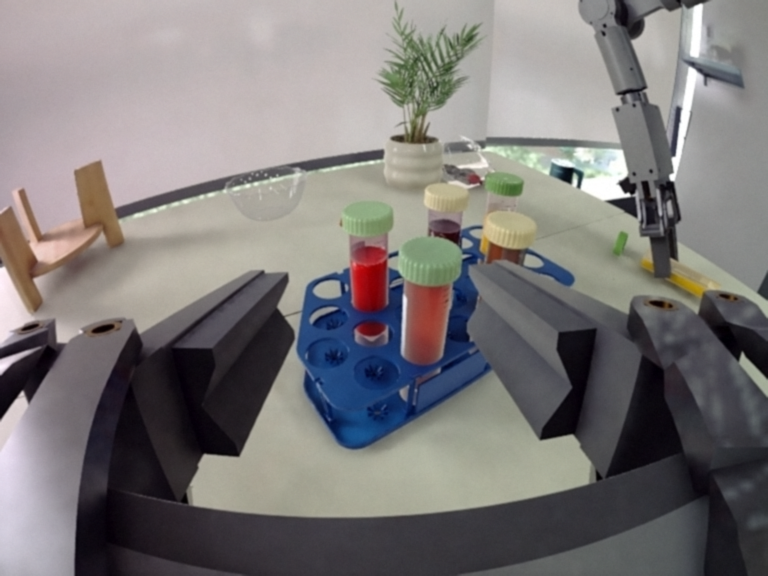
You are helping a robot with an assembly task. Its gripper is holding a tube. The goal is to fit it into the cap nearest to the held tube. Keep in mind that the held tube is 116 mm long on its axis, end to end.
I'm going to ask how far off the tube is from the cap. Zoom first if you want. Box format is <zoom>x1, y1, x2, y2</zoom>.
<zoom>590, 190, 700, 300</zoom>
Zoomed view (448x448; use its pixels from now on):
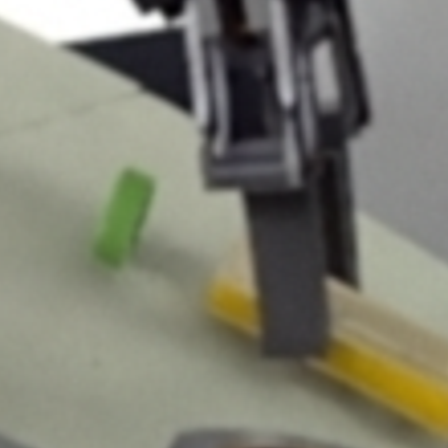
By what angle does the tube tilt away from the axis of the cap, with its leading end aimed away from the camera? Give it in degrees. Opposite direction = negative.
+12
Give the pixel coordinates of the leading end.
(225, 273)
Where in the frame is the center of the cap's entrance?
(139, 225)
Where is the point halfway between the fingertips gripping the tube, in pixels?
(314, 329)
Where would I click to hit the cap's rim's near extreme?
(136, 224)
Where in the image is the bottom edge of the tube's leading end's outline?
(210, 310)
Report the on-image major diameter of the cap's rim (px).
82 px
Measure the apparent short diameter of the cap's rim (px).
5 px
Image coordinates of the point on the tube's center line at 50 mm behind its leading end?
(351, 336)
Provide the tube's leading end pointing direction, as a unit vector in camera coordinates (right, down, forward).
[-0.55, -0.43, 0.71]
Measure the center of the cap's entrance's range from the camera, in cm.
53.9 cm
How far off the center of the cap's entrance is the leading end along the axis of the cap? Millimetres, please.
34.7 mm
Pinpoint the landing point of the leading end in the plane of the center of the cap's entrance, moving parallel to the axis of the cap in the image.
(137, 230)
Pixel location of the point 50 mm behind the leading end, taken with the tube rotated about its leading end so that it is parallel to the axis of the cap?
(351, 337)
